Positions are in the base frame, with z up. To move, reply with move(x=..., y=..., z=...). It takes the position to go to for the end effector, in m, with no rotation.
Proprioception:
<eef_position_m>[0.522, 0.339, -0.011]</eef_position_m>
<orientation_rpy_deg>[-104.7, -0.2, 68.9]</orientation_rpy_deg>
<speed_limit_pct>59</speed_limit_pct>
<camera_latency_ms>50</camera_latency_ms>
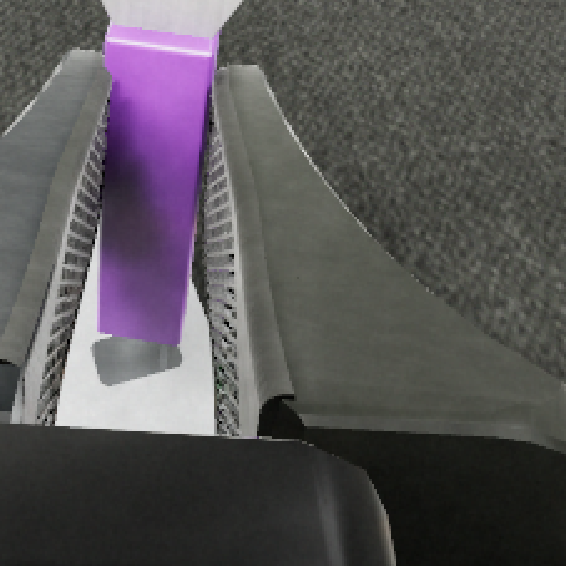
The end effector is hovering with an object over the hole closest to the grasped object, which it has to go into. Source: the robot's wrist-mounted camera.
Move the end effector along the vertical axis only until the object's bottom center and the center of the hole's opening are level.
move(x=0.522, y=0.339, z=-0.022)

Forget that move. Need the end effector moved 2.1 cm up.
move(x=0.522, y=0.339, z=0.010)
